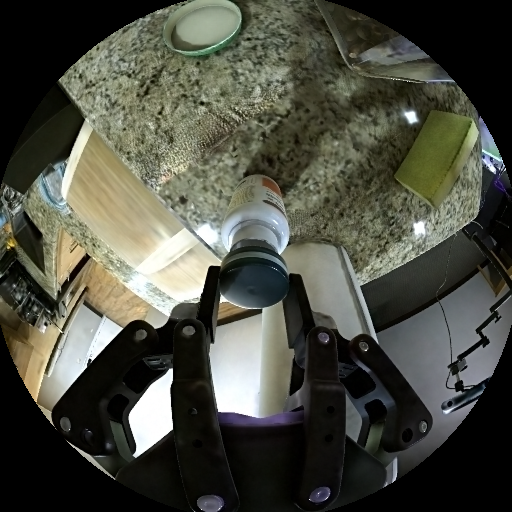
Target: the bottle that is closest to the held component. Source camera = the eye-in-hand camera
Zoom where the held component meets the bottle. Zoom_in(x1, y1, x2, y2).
zoom_in(200, 220, 310, 330)
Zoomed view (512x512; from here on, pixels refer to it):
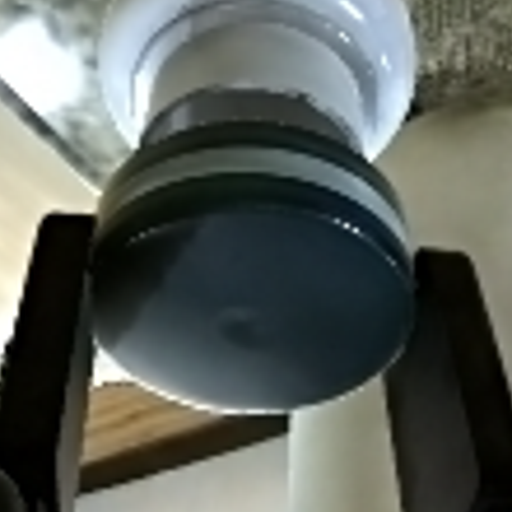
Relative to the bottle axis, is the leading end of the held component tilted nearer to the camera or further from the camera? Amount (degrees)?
further, 1°
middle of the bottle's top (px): (250, 176)
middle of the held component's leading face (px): (250, 243)
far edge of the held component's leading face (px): (244, 340)
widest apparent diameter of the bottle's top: 233 px
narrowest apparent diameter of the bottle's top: 175 px
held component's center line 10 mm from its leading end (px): (247, 303)
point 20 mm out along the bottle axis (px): (243, 288)
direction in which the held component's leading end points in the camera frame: [0.03, -0.65, 0.76]
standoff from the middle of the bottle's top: 11.1 mm
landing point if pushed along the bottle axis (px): (253, 185)
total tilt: 1°
